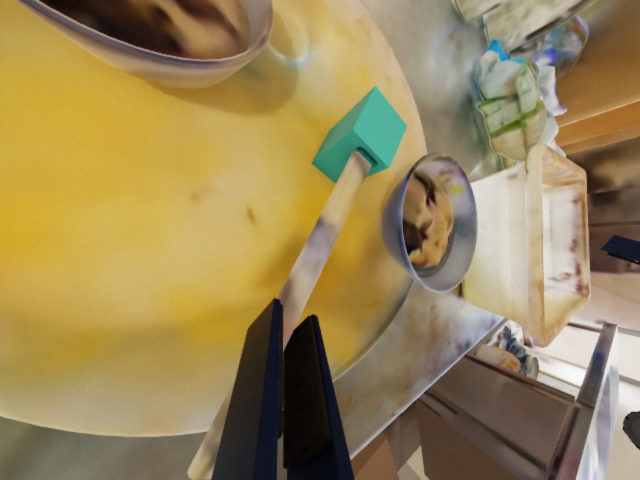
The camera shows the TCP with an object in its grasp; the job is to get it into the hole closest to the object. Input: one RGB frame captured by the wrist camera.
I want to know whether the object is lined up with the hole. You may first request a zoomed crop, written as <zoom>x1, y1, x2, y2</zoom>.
<zoom>300, 130, 410, 240</zoom>
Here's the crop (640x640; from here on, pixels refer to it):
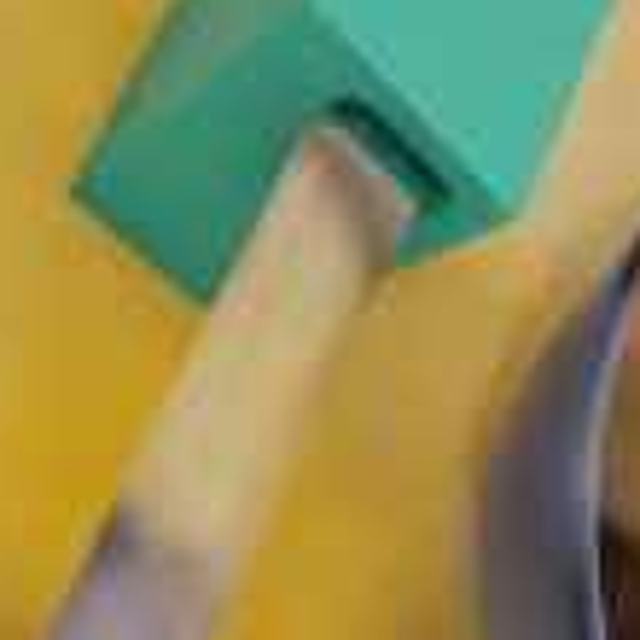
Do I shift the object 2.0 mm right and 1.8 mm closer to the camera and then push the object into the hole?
Yes. It's already straight, so go ahead.
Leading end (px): (359,174)
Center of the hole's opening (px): (383,159)
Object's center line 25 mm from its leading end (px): (279,335)
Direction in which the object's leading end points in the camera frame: [0.43, -0.87, 0.24]
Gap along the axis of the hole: 1.9 mm
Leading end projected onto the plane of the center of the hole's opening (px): (365,162)
